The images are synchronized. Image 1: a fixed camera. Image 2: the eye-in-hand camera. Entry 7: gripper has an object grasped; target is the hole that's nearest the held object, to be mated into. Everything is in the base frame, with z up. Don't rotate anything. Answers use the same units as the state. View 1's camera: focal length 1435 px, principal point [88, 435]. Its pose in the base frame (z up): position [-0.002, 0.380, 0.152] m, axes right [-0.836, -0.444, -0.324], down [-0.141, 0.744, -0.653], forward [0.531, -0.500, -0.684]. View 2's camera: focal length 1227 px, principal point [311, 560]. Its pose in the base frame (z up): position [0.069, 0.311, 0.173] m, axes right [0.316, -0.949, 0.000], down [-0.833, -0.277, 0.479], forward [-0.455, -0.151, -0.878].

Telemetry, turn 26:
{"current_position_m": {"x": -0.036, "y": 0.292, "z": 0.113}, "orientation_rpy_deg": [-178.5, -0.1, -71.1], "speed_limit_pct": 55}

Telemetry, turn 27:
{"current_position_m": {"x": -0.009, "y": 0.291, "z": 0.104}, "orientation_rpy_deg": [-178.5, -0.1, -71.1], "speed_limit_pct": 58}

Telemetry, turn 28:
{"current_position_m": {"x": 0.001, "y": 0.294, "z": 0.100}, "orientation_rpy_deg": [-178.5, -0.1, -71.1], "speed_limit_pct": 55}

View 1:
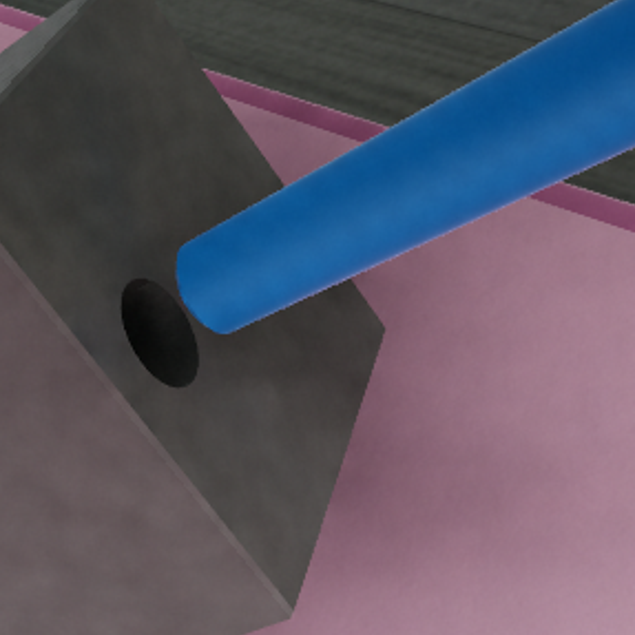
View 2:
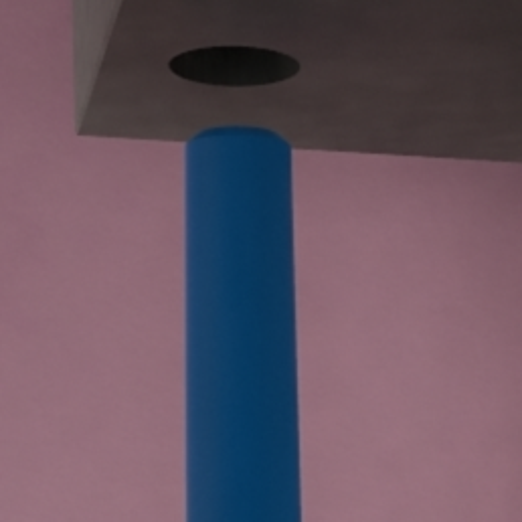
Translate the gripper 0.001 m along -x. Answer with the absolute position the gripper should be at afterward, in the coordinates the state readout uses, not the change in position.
{"x": 0.000, "y": 0.294, "z": 0.100}
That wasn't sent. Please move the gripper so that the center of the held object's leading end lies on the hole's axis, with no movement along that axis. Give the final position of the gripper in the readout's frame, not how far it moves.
{"x": 0.000, "y": 0.294, "z": 0.099}
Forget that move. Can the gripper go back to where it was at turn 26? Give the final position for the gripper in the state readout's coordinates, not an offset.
{"x": -0.036, "y": 0.292, "z": 0.113}
